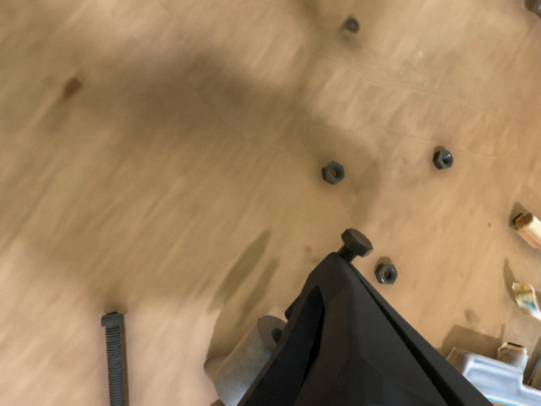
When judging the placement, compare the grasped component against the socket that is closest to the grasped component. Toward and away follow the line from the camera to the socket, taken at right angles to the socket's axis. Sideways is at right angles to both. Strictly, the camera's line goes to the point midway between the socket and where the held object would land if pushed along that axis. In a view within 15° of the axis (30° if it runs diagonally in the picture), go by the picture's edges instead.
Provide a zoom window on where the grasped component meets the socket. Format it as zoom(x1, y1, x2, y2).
zoom(230, 290, 330, 390)
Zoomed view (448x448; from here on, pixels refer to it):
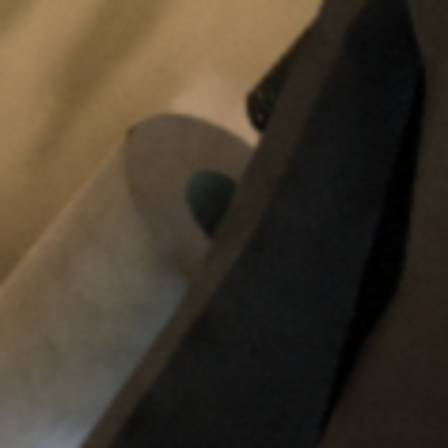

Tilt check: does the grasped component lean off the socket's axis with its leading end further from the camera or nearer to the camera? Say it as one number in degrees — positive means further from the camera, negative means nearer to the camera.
3.4

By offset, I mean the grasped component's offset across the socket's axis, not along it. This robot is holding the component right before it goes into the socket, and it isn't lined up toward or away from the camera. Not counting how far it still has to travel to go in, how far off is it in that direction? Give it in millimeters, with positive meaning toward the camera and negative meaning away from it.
-6.3 mm

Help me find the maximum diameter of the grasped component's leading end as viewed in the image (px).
72

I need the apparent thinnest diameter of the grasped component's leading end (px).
39

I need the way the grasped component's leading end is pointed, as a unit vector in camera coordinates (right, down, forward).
[-0.55, 0.75, 0.38]

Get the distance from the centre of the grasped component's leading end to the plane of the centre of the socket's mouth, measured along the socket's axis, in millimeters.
5.0

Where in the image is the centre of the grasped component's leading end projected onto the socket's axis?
(269, 174)

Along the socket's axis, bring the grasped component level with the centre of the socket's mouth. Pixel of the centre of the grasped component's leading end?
(236, 162)
